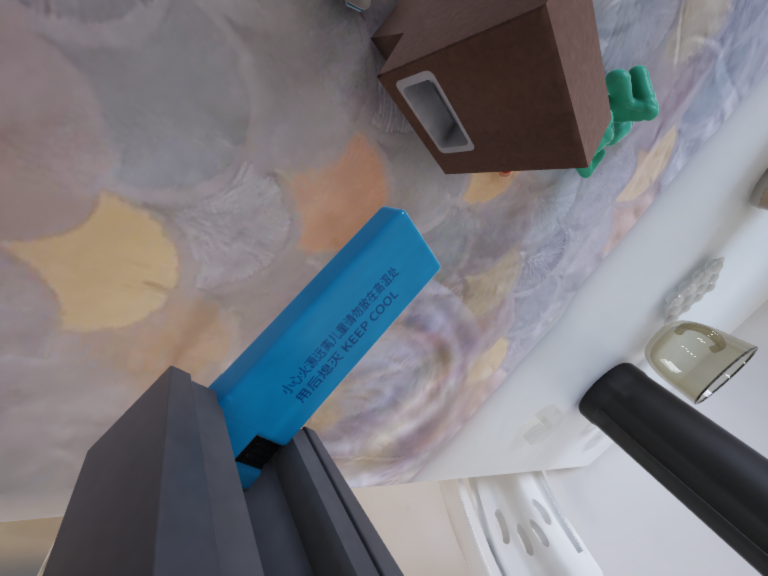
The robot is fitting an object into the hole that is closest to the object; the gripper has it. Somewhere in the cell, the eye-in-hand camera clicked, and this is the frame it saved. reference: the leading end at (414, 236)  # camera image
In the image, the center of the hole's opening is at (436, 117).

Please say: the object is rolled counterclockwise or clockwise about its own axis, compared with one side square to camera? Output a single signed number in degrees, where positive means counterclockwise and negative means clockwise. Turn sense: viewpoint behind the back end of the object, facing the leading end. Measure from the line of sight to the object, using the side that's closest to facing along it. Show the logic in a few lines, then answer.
Across its leading end, its midline runs from (393, 205) to (432, 262)
Square to the camera, that would run from (384, 208) to (444, 263)
So it's rolled about 35° clockwise
Answer: -35
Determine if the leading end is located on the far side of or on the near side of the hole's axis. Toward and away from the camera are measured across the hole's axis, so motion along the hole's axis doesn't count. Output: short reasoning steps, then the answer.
Leading end at (414, 236), hole at (436, 117)
Gap along the axis ≈ 39.0 mm
Pushed straight in, it lands at (474, 126)
Its miss has a component of 11.6 px to the near side
Scale that way ≈ 2.28 px/mm
Offset = 11.6 / 2.28 = 5.1 mm
Answer: near side
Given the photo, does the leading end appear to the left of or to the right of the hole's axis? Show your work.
Leading end at (414, 236), hole at (436, 117)
Gap along the axis ≈ 39.0 mm
Pushed straight in, it lands at (474, 126)
Its miss has a component of 37.2 px right
Scale that way ≈ 3.25 px/mm
Offset = 37.2 / 3.25 = 11.4 mm
Answer: right
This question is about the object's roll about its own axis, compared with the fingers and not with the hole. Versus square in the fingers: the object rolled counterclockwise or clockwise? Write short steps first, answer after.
Across its leading end, its midline runs from (393, 205) to (432, 262)
Square in the fingers, that would run from (394, 205) to (431, 262)
So it's rolled about 2° counterclockwise
Answer: counterclockwise
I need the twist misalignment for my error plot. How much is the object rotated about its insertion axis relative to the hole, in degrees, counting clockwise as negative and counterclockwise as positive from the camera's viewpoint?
3°
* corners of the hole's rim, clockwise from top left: (401, 88), (431, 78), (469, 144), (440, 148)
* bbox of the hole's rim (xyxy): [401, 78, 469, 148]
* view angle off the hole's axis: 53 degrees
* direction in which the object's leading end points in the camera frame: [0.66, -0.73, 0.16]
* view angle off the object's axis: 70 degrees
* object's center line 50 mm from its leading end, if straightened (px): (325, 397)
